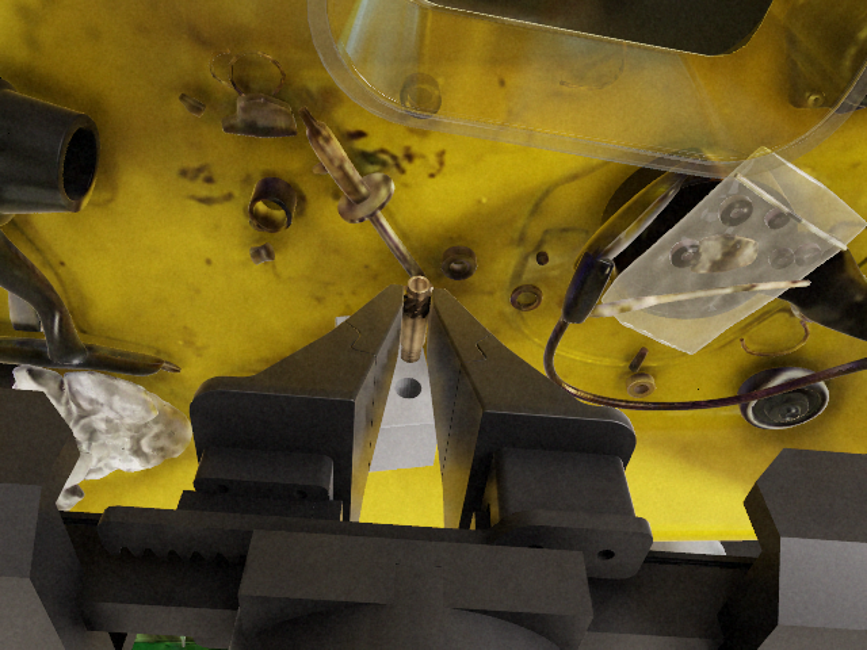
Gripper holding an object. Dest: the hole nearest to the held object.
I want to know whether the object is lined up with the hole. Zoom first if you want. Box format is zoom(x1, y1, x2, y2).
zoom(300, 230, 490, 420)
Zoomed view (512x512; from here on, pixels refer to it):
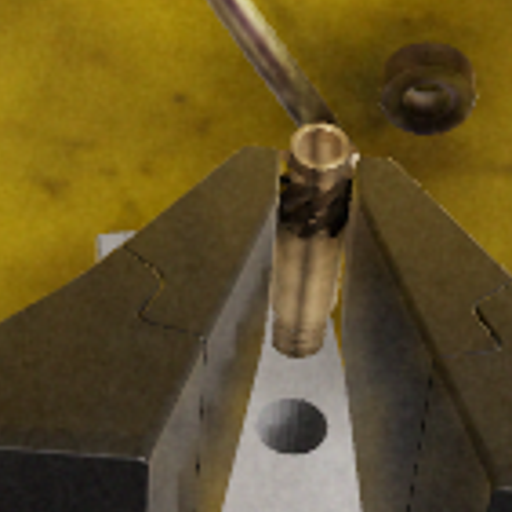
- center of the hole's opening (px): (291, 426)
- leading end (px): (297, 333)
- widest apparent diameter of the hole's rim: 73 px
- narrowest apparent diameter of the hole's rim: 57 px
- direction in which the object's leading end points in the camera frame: [-0.10, 0.60, 0.80]
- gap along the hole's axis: 12.4 mm
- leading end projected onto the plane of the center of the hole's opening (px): (289, 404)

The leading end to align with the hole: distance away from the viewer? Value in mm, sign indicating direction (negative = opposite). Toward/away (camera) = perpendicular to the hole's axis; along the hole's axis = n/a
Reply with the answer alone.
-3.2

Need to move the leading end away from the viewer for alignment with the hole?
no

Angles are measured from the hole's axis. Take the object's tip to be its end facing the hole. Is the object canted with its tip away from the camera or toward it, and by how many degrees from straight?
Tip away from the camera, 8°
